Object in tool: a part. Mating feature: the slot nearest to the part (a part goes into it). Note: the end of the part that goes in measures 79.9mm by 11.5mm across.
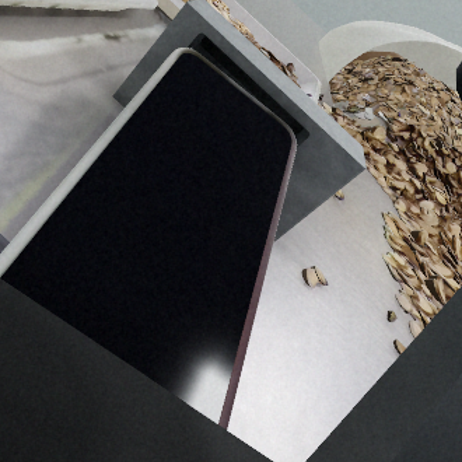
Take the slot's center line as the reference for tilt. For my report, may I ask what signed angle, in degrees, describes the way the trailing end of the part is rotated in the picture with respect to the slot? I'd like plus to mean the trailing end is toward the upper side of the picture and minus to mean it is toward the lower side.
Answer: -19°
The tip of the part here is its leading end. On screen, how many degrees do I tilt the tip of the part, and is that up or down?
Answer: 19°, down
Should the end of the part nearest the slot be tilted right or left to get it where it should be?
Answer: left
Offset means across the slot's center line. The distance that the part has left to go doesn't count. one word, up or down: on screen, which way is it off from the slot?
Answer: up
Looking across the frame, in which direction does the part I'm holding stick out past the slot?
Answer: To the left.
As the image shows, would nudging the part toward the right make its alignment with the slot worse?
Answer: No
